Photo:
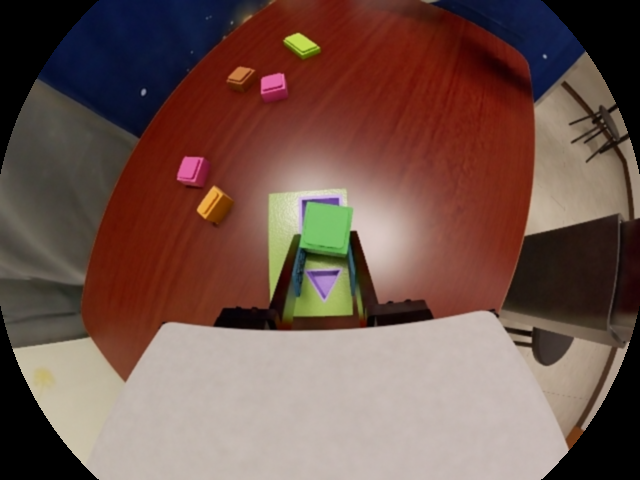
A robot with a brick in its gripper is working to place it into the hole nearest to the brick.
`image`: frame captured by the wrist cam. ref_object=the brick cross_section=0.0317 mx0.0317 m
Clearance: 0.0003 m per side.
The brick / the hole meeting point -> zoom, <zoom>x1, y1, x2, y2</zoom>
<zoom>280, 170, 400, 290</zoom>
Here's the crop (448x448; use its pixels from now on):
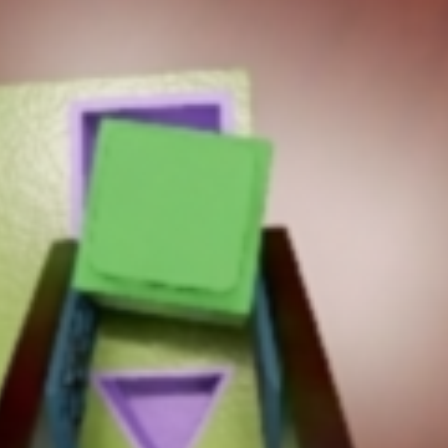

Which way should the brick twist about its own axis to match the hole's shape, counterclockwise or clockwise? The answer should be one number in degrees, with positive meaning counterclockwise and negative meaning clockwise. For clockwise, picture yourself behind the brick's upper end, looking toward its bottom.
11

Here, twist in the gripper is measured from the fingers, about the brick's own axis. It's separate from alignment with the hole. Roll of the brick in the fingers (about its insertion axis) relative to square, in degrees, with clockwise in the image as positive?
12°

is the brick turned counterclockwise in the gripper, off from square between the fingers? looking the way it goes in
no

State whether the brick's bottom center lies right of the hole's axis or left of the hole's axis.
right

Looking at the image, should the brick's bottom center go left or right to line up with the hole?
left

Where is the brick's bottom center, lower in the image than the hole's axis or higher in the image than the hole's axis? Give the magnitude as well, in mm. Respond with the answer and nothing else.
16.6 mm lower

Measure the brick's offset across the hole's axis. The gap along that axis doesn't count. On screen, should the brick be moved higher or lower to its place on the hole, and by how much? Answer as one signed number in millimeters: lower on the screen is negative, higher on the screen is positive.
+16.6 mm

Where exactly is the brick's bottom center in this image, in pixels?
(182, 245)

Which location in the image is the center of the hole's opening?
(153, 174)

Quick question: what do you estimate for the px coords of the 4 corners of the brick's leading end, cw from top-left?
(123, 167), (262, 186), (242, 327), (100, 305)

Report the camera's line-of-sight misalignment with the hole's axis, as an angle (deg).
13

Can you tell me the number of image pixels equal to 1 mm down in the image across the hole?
4.3

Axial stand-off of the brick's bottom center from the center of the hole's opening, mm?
Unclear from nearly end-on: probably 0 to 5 mm. A side view would help.

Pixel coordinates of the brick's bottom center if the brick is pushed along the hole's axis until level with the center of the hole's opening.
(182, 246)

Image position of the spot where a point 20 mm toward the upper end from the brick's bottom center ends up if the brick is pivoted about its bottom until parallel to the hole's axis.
(178, 232)

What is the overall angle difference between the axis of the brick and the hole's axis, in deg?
1
